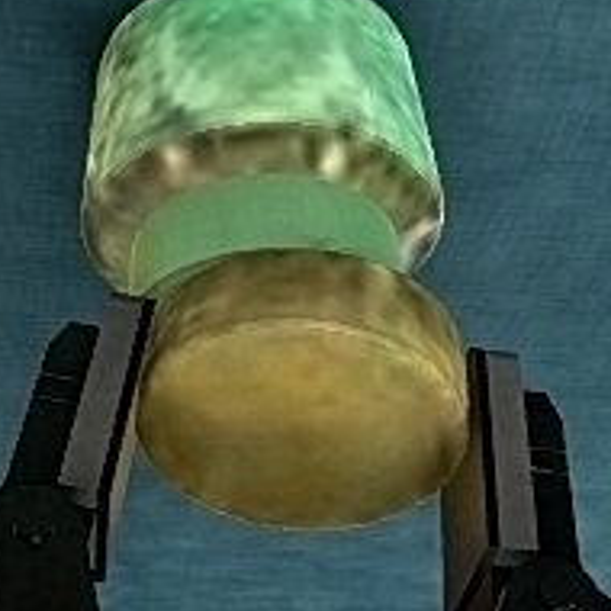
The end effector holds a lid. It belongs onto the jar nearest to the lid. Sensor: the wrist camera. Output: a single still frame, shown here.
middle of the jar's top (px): (268, 328)
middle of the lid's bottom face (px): (306, 363)
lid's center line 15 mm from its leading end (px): (298, 442)
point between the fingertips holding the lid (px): (303, 386)
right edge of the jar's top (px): (408, 317)
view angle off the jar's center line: 59 deg
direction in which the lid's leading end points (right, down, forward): [0.10, -0.54, 0.83]
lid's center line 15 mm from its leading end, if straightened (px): (313, 454)
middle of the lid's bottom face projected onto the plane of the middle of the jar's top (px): (303, 328)
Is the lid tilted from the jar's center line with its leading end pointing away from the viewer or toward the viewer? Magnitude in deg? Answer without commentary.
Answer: away, 13 deg
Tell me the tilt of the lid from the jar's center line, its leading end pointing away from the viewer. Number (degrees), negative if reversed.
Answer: 13
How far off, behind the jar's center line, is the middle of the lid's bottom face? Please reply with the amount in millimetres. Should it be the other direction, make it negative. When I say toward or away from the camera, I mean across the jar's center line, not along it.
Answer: 1
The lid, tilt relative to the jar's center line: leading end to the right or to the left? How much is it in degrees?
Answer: right, 7 deg
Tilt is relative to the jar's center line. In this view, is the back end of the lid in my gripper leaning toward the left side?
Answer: Yes
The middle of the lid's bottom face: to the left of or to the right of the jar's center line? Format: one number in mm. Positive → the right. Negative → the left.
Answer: 5
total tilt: 15 deg
